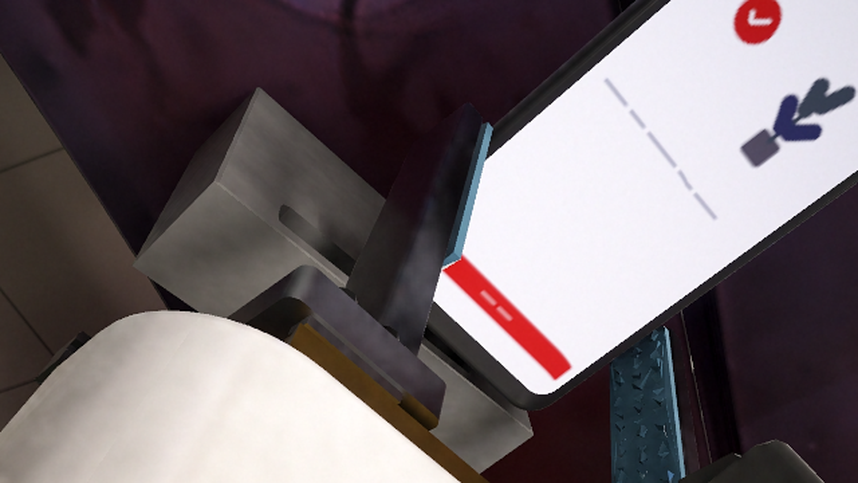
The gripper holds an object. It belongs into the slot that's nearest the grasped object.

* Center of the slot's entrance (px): [382, 292]
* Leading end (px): [444, 338]
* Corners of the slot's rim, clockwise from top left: [281, 200], [467, 352], [471, 375], [277, 219]
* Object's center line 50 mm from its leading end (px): [584, 227]
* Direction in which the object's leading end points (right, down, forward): [-0.74, 0.63, 0.26]
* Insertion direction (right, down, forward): [-0.72, 0.63, 0.29]
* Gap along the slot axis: 6 mm
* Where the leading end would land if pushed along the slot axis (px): [429, 350]
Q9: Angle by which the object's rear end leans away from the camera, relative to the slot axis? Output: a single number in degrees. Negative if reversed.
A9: 2
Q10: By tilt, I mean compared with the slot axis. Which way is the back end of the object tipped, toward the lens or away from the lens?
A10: Away from the lens
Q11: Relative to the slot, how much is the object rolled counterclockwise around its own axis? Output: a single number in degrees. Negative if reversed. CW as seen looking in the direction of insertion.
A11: -4
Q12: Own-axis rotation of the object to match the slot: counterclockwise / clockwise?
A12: Counterclockwise
